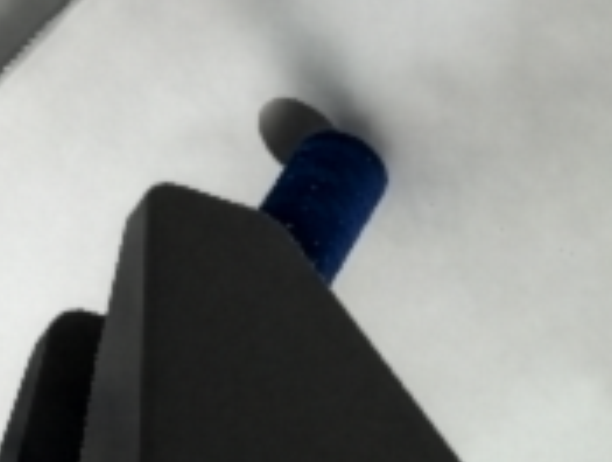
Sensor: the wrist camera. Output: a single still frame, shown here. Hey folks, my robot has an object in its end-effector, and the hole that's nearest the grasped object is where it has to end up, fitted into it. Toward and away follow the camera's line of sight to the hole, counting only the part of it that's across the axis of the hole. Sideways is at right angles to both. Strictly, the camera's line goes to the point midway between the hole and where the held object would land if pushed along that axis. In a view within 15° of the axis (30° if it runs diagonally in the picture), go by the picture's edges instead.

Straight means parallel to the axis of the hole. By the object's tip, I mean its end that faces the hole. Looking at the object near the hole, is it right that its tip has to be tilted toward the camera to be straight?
Yes
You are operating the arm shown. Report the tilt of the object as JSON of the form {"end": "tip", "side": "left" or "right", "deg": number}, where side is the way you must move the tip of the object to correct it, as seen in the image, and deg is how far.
{"end": "tip", "side": "right", "deg": 5}
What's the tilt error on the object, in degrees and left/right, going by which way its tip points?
5° left
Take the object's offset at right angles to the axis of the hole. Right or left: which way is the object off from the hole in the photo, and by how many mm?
Right, 4.0 mm
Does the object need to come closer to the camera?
No.
